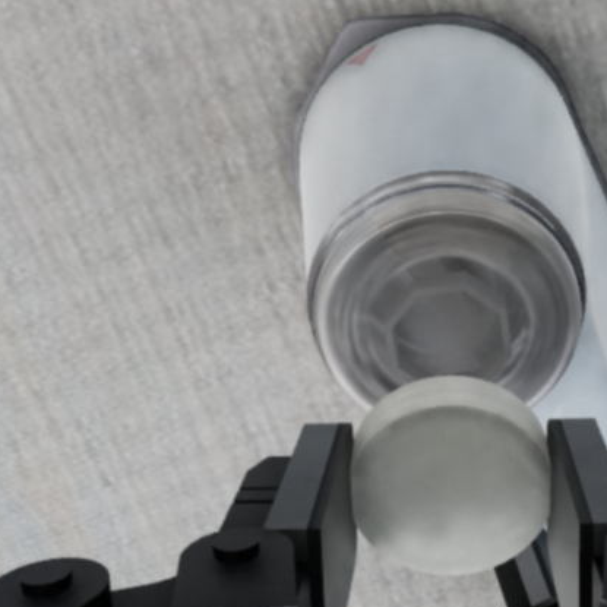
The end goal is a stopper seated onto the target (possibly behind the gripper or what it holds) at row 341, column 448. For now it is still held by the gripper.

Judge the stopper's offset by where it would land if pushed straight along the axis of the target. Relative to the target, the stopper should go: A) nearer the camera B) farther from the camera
B
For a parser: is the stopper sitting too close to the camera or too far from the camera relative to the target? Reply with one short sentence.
It is too close to the camera.
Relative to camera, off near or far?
Near
